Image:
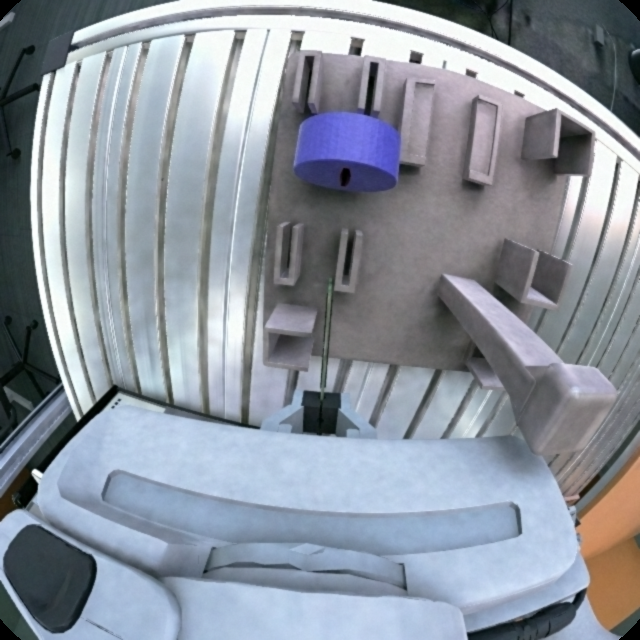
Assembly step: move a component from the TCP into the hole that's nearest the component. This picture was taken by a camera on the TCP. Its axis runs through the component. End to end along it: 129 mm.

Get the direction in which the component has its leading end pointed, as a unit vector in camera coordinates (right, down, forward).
[0.06, -0.93, -0.36]
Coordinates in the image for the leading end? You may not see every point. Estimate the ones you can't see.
[330, 284]
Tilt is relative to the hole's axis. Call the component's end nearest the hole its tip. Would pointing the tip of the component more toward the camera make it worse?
Yes
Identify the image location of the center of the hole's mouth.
[344, 178]
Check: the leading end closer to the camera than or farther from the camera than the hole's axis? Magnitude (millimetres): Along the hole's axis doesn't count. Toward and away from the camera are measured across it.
Closer, 2 mm
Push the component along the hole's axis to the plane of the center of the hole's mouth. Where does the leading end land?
[344, 177]
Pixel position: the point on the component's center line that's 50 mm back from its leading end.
[323, 372]
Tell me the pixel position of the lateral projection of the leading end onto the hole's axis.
[331, 284]
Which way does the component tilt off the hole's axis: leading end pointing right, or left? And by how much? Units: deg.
Left, 3°
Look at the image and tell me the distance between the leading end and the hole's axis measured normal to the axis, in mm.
2 mm
